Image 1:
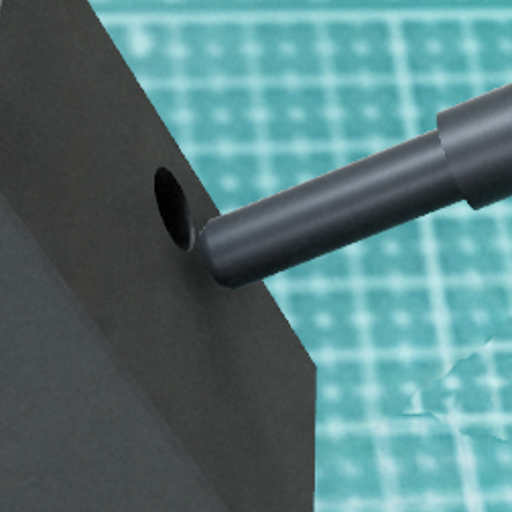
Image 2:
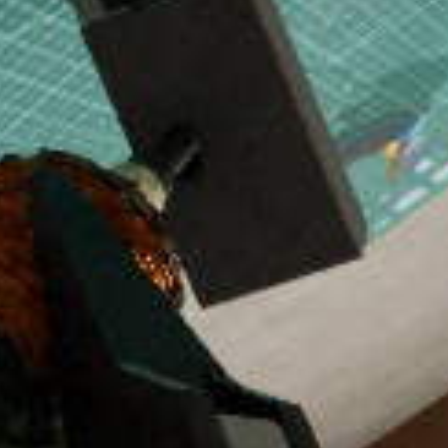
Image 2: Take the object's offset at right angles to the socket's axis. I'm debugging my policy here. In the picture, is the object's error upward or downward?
Upward

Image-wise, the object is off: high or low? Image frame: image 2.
High

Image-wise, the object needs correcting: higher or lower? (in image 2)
Lower

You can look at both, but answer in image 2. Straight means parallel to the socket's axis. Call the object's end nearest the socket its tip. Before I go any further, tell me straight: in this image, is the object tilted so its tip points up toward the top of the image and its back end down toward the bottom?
Yes

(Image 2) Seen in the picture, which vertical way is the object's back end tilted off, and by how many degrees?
Down, 3°

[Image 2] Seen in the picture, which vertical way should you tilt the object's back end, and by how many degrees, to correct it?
Up, 3°

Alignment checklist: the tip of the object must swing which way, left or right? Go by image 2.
left

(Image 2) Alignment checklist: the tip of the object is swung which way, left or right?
right
